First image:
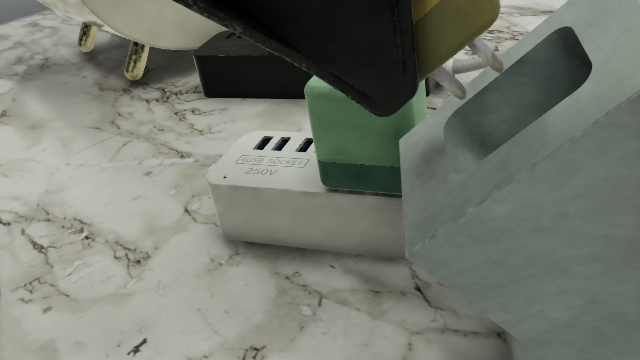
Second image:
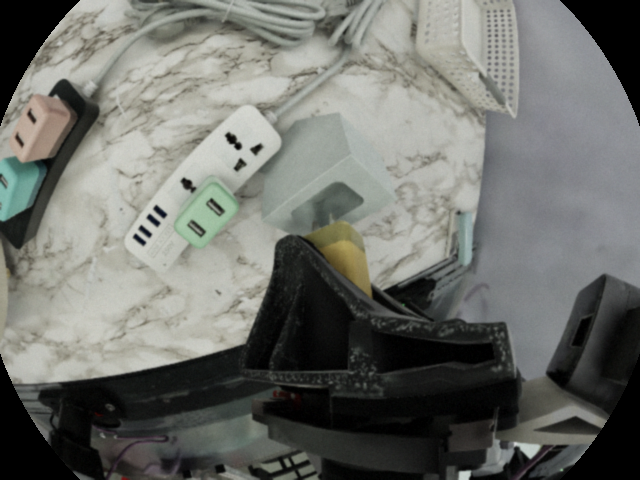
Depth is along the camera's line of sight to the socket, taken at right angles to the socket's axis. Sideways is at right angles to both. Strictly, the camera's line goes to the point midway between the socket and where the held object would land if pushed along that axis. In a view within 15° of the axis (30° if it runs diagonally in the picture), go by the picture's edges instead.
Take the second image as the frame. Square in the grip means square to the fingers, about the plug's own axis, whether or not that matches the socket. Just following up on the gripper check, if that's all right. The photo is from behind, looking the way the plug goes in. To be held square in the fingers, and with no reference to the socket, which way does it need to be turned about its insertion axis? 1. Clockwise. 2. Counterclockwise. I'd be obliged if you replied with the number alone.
2
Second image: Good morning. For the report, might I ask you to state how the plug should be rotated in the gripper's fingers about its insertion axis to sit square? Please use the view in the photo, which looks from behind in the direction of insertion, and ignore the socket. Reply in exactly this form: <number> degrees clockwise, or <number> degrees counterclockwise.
7.8 degrees counterclockwise
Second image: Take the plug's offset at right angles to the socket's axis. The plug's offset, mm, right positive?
-3 mm
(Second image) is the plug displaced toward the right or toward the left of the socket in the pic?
toward the left
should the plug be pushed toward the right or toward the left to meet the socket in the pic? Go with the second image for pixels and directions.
toward the right
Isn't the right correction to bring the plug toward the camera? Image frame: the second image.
No
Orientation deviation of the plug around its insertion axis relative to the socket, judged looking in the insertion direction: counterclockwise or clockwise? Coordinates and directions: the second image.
clockwise
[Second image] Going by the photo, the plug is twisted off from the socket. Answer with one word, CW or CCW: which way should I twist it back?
CCW
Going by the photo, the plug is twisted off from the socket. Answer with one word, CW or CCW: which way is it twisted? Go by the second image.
CW
